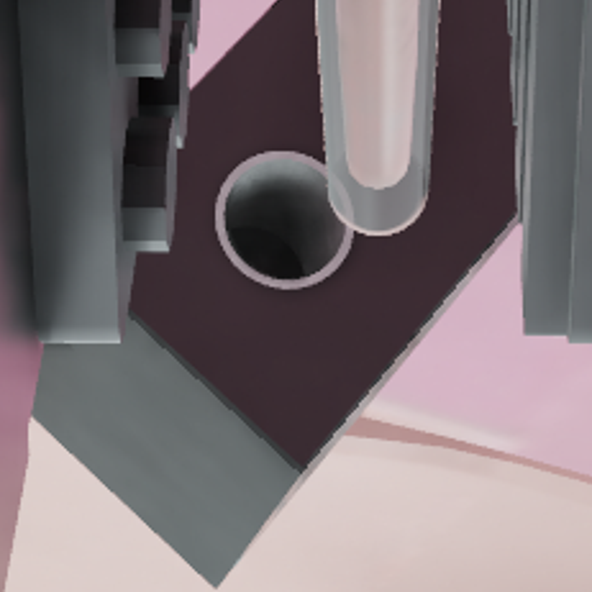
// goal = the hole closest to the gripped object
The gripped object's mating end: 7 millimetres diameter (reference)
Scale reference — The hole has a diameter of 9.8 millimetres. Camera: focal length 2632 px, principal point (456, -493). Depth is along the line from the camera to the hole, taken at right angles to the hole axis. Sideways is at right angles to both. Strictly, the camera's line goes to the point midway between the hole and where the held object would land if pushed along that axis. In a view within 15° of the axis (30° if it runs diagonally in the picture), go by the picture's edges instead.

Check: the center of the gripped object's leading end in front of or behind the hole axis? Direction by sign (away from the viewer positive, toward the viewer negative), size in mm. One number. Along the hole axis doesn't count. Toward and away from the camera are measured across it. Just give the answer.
-8
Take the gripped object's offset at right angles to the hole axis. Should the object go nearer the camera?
No
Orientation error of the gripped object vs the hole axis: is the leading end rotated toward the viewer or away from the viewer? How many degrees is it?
away, 6°
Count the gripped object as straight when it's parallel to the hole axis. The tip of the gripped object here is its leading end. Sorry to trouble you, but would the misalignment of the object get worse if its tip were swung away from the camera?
Yes
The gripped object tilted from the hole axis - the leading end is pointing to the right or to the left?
right
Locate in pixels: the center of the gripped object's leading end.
(378, 191)
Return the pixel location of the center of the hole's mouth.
(285, 218)
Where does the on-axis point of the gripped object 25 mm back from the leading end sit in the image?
(377, 38)
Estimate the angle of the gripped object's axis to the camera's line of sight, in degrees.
21°
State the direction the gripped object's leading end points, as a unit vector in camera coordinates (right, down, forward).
[-0.02, 0.58, 0.81]
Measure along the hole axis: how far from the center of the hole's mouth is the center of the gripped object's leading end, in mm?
32 mm
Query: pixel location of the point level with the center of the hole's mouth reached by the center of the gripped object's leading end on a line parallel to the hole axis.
(284, 341)
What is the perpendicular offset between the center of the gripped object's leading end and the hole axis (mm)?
10 mm
